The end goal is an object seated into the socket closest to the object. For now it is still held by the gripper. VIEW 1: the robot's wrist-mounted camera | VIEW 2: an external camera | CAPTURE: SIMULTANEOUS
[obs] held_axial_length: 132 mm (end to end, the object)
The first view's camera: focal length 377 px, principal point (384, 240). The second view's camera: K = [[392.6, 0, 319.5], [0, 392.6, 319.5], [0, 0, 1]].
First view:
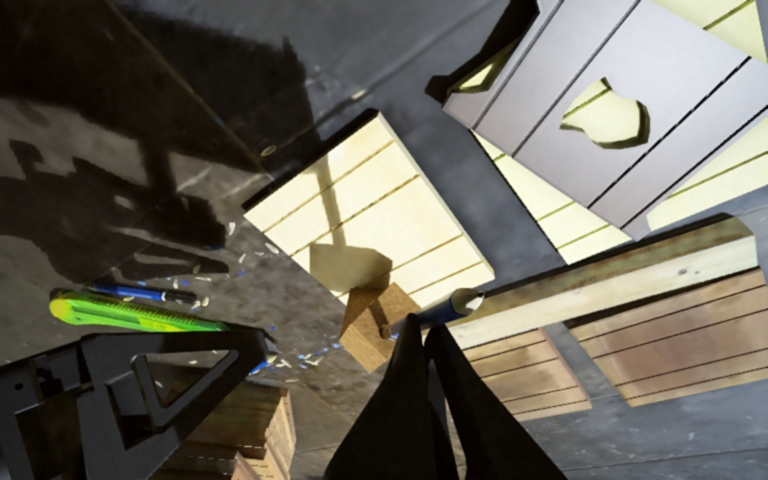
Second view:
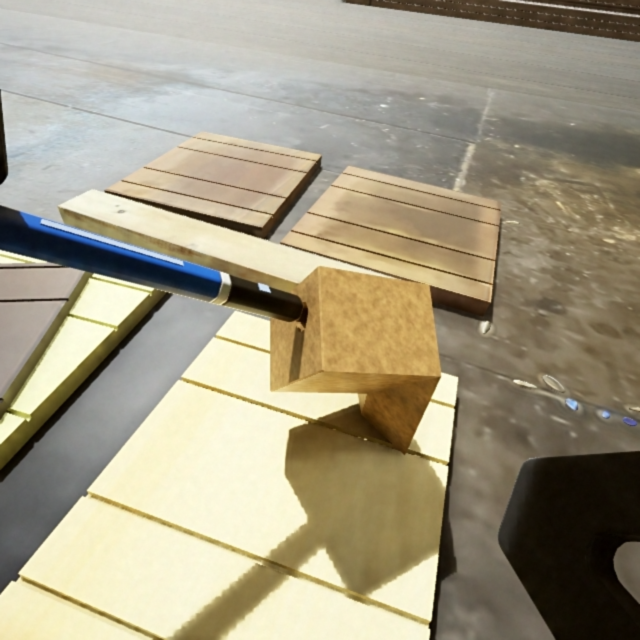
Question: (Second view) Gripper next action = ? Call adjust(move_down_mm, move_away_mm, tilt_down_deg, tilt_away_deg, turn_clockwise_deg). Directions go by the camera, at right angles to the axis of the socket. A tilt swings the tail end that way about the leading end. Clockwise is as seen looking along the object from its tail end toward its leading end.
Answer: adjust(1.8, -0.4, 7, 11, 0)
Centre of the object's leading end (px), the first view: (388, 334)
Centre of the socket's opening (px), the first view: (385, 332)
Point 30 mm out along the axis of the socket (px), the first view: (402, 315)
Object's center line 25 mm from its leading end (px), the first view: (397, 330)
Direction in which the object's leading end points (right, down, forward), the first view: [-0.17, 0.31, 0.94]
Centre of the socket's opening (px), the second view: (301, 316)
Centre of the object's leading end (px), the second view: (298, 310)
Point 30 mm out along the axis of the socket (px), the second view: (192, 304)
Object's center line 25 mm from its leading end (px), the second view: (216, 287)
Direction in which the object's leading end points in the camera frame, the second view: [0.78, 0.21, 0.59]
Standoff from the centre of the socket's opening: 1 mm
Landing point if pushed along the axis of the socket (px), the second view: (301, 310)
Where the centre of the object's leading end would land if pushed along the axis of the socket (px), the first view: (387, 334)

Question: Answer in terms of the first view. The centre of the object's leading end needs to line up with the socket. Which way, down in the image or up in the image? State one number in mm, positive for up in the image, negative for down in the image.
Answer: 1

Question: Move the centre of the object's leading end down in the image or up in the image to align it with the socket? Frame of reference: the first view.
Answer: Up
